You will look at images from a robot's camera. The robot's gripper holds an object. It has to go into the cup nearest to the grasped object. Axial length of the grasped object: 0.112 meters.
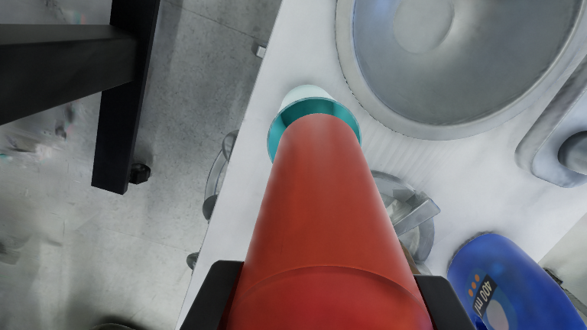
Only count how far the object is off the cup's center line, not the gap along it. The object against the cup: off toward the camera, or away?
toward the camera
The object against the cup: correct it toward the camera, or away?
away
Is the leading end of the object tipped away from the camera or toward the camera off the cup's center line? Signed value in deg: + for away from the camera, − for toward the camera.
-0.3
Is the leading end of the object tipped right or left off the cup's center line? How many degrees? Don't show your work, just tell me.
right, 4.1°
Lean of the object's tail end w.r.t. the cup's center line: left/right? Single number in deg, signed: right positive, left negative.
-4.1
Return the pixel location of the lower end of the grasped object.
(318, 151)
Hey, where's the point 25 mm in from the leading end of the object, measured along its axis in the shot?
(319, 179)
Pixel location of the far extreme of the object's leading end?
(325, 184)
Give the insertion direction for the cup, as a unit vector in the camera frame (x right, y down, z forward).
[-0.01, -0.42, 0.91]
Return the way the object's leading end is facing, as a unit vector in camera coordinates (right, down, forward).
[0.06, -0.44, 0.90]
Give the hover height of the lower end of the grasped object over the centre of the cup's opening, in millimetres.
24.2 mm
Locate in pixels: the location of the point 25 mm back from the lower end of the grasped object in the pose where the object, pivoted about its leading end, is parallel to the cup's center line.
(324, 177)
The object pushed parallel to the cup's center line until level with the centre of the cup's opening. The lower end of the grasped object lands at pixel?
(313, 133)
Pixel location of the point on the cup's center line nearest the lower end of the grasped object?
(318, 164)
